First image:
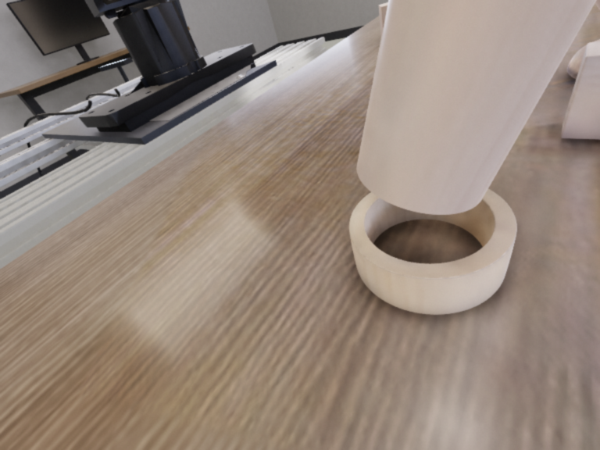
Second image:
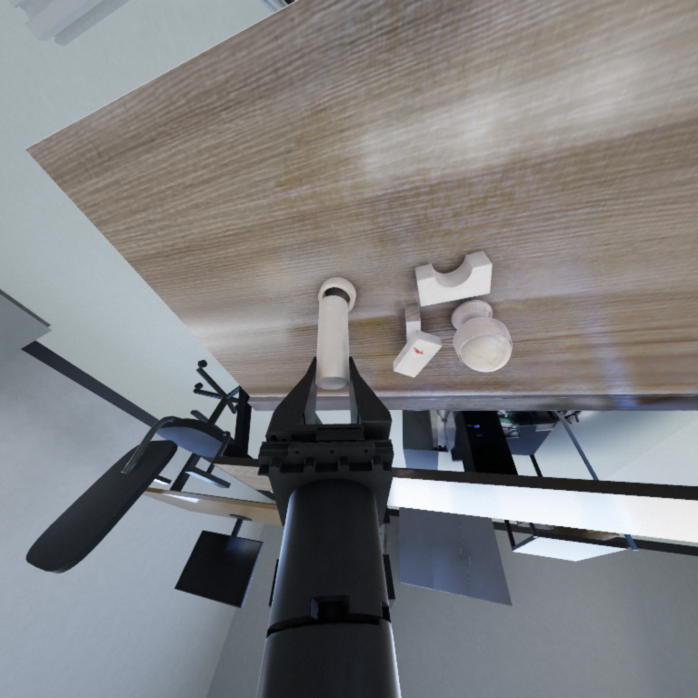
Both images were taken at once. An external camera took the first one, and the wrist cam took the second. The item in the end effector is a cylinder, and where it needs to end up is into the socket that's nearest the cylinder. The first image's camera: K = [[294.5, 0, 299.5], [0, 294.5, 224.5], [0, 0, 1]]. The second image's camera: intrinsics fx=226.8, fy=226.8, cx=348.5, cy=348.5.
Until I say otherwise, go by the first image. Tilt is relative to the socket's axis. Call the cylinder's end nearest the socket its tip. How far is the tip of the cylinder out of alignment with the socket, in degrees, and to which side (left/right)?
17.0 degrees, left
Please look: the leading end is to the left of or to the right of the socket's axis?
Left
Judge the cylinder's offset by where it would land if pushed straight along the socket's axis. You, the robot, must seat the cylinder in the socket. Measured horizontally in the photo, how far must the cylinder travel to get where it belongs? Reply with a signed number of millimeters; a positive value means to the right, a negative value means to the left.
+1.7 mm
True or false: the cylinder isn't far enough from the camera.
False
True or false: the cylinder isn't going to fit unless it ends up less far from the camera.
True
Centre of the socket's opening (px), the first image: (424, 217)
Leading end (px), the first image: (417, 175)
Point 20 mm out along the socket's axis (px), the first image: (425, 152)
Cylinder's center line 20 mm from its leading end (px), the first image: (447, 91)
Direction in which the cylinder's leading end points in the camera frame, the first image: [-0.04, 0.73, 0.68]
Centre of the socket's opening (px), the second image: (336, 300)
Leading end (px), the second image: (333, 305)
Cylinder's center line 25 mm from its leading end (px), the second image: (333, 323)
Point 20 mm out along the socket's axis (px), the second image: (332, 310)
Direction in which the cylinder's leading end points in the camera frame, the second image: [-0.03, -0.85, 0.52]
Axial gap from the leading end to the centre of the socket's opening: 13.4 mm
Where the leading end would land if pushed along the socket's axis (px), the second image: (335, 298)
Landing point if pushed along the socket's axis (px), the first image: (418, 216)
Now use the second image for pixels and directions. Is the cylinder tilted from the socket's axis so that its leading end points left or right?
Left
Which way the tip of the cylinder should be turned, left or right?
It should be turned to the right.
